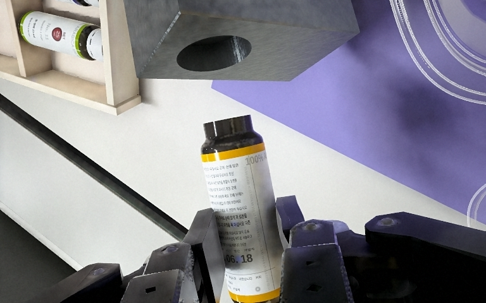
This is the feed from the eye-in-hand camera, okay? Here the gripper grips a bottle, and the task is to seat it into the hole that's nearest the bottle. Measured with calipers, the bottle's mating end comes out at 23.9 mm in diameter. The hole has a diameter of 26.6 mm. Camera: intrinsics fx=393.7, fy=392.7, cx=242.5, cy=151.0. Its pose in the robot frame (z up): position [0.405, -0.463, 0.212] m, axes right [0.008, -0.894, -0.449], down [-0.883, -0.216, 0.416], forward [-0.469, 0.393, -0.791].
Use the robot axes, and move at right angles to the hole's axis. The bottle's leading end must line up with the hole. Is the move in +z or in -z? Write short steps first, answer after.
Move right ≈ 0.5 mm, along [0.18, -0.82, -0.54]
Move away from the camera ≈ -13.1 mm, along [-0.63, 0.33, -0.71]
z: 0.5 × -0.54 + -13.1 × -0.71 = 9.0 mm
Answer: +z

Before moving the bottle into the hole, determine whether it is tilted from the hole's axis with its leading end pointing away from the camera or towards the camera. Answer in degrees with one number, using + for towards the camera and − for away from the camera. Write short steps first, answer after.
If it were straight, the bottle would be seen about 74° from end-on
It's seen about 89° from end-on
Its tail end leans 89 - 74 = 15° away from the camera, so its leading end points towards the camera
Answer: 15

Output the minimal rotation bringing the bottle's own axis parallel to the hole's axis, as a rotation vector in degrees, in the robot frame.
[-2, 12, 9]

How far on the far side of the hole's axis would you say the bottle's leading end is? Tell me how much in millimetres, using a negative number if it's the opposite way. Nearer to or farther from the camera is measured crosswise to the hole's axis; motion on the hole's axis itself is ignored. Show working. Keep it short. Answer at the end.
Leading end at (226,119), hole at (214,55)
Gap along the axis ≈ 20.0 mm
Pushed straight in, it lands at (216,69)
Its miss has a component of 14.9 px away from the camera
Scale that way ≈ 1.14 px/mm
Offset = 14.9 / 1.14 = 13.1 mm
Answer: 13.1

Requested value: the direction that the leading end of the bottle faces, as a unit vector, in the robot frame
[0.90, 0.35, -0.26]

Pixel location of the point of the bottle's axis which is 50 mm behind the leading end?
(252,247)

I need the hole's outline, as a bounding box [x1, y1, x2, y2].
[176, 35, 251, 71]

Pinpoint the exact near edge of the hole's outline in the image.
(210,37)

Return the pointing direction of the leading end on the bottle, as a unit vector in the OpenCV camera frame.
[-0.19, -0.98, -0.07]

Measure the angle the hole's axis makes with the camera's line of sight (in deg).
65°

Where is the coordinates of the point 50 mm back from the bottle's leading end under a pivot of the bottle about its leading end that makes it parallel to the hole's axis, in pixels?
(255,254)

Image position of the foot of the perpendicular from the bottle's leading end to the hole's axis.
(225,108)
